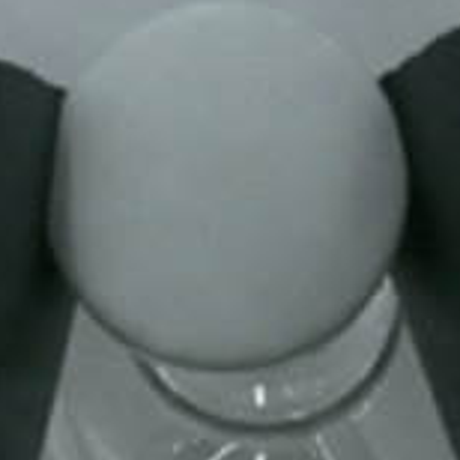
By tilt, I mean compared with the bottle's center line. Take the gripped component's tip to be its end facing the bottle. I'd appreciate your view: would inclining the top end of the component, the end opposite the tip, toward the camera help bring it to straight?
No
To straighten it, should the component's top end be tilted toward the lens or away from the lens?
Away from the lens, 12 degrees.
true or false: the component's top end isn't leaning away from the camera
true
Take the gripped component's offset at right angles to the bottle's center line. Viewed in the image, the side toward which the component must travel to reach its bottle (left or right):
Right
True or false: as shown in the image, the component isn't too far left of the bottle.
False
